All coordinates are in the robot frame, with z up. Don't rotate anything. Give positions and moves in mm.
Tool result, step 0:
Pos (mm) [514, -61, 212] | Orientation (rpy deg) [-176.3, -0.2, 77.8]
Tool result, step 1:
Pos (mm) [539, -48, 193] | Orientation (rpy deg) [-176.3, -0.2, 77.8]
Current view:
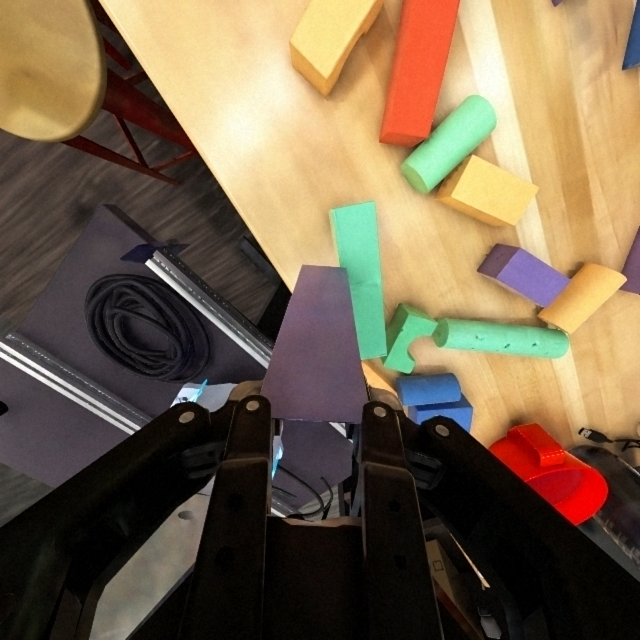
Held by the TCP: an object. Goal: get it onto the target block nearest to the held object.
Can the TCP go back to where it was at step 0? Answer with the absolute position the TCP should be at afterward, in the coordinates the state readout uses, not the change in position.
[514, -61, 212]
